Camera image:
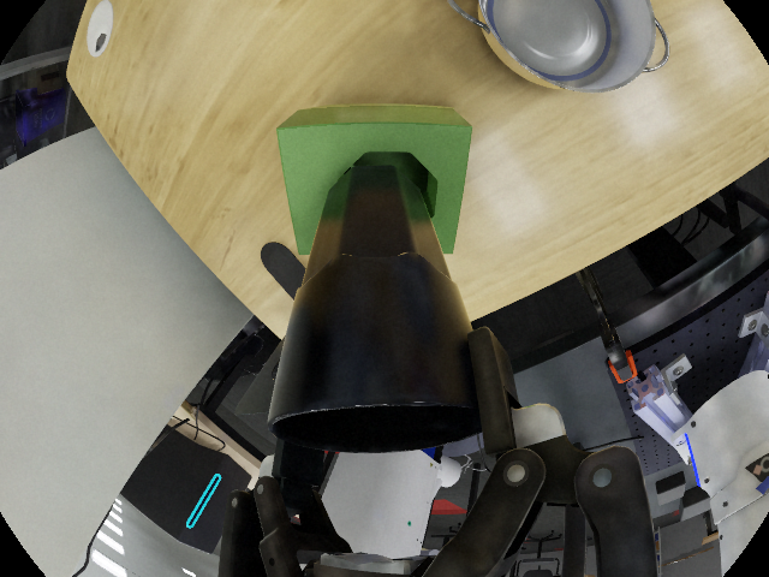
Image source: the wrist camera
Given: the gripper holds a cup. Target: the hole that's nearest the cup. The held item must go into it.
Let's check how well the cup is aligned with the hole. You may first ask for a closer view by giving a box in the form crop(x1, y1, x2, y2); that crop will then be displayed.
crop(170, 50, 650, 530)
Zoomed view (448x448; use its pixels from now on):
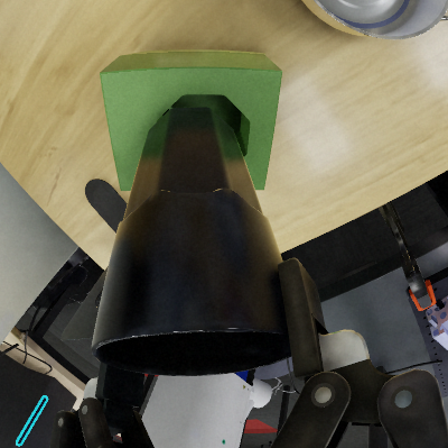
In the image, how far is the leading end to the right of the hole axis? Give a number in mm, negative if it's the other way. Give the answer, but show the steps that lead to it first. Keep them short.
Leading end at (190, 142), hole at (203, 137)
Gap along the axis ≈ 4.5 mm
Pushed straight in, it lands at (190, 139)
Its miss has a component of 12.3 px to the left
Scale that way ≈ 1.55 px/mm
Offset = 12.3 / 1.55 = 7.9 mm
Answer: -7.9
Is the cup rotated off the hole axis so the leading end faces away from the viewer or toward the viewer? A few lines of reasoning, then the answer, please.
If it were straight, the cup would be seen about 28° from end-on
It's seen about 35° from end-on
Its tail end leans 35 - 28 = 7° away from the viewer, so its leading end points toward the viewer
Answer: toward
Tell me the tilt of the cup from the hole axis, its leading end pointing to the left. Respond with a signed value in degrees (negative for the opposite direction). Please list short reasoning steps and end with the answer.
Leading end at (190, 142)
50 mm back along its center line: (192, 199)
If it were straight, that would be at (189, 190)
The difference has a component of 3.4 px to the right
At about 2.0 px/mm, that's 3.4 / 2.0 = 1.7 mm
Its tail end leans asin(1.7 / 50) = 2° that way, so its leading end points to the left
Answer: 2
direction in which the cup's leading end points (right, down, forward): [-0.05, -0.78, 0.63]
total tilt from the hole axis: 7 degrees
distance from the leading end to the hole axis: 8.0 mm
